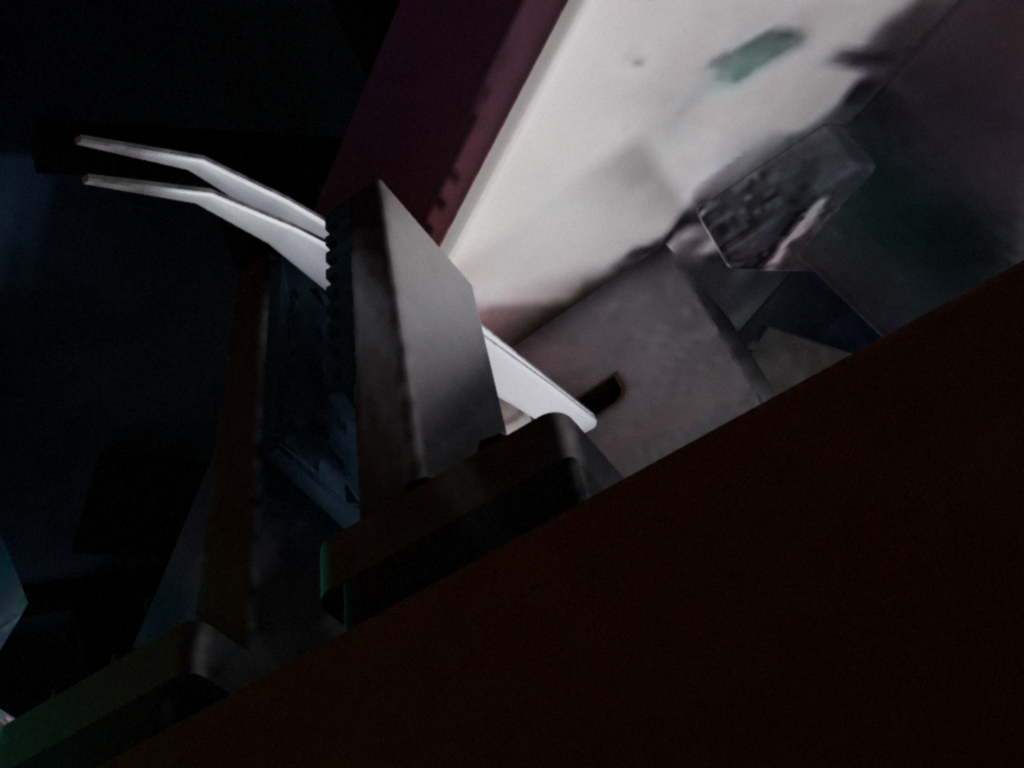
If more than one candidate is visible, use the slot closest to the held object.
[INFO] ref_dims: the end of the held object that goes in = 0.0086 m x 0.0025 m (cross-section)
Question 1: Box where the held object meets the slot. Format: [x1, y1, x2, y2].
[480, 300, 730, 550]
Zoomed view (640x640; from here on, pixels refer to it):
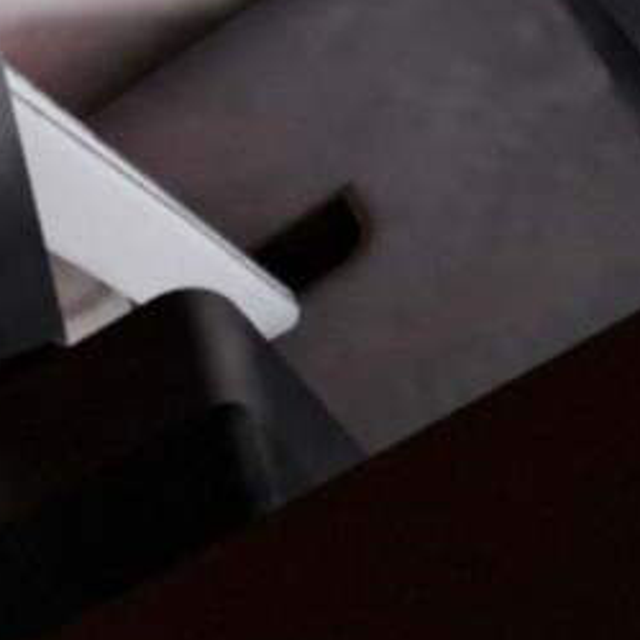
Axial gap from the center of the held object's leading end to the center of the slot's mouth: 12.8 mm
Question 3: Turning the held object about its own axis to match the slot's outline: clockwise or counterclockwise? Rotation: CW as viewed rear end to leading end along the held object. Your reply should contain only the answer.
Counterclockwise
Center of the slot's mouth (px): (300, 255)
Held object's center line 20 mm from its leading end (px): (163, 265)
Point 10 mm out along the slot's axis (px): (254, 221)
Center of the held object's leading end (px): (263, 330)
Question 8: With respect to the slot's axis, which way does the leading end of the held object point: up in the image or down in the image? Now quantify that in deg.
1.3° up
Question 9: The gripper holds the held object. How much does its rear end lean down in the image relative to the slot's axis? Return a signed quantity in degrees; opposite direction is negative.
1.3
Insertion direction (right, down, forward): [0.45, 0.30, 0.84]
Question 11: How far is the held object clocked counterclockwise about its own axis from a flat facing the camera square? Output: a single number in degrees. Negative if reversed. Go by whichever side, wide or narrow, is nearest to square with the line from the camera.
-32.6
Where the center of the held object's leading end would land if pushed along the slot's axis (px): (322, 369)
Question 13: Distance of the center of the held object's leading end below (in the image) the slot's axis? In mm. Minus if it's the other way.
10.7
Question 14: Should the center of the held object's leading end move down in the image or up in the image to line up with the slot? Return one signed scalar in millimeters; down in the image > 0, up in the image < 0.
-10.7
